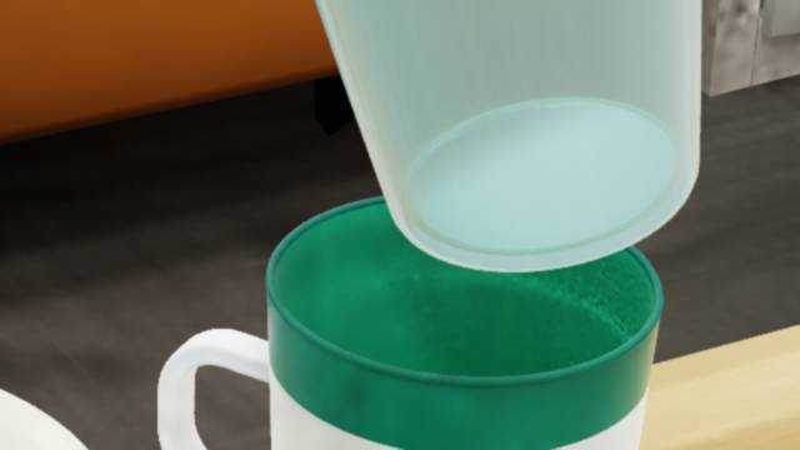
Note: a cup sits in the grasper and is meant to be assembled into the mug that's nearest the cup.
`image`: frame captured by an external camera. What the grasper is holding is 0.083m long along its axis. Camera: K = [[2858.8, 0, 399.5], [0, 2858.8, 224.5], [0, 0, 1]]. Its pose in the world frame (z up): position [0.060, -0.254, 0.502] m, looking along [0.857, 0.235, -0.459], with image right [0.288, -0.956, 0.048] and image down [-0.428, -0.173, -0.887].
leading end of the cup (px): [544, 187]
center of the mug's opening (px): [464, 279]
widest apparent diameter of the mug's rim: 379 px
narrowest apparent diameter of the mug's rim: 180 px
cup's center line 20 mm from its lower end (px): [528, 91]
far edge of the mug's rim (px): [472, 194]
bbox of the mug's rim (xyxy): [274, 194, 653, 376]
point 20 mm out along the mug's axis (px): [471, 184]
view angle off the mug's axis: 62°
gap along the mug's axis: 29.0 mm
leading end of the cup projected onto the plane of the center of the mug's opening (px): [532, 328]
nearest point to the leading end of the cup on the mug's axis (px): [473, 141]
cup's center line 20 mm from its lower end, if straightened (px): [552, 85]
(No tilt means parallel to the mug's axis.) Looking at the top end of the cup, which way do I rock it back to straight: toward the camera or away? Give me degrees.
Away from the camera, 7°
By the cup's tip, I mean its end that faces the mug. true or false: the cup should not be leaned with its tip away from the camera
true
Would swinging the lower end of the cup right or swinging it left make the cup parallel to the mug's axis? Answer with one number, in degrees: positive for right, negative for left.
-12
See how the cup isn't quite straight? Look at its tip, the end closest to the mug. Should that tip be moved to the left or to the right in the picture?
Left
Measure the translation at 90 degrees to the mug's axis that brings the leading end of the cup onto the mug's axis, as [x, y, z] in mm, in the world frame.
[13.4, 16.7, 0.0]
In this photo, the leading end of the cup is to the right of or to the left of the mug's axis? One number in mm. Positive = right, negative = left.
+13.2
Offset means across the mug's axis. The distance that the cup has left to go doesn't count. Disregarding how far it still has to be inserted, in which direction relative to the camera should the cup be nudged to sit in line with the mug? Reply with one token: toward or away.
away
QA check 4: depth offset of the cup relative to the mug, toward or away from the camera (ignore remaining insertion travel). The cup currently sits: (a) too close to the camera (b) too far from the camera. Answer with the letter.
a
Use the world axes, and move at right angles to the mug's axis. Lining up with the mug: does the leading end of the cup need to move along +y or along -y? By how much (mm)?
+y, 16.7 mm
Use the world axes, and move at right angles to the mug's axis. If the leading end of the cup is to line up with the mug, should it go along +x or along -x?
+x
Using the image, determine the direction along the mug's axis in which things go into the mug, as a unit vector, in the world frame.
[0.00, 0.00, -1.00]
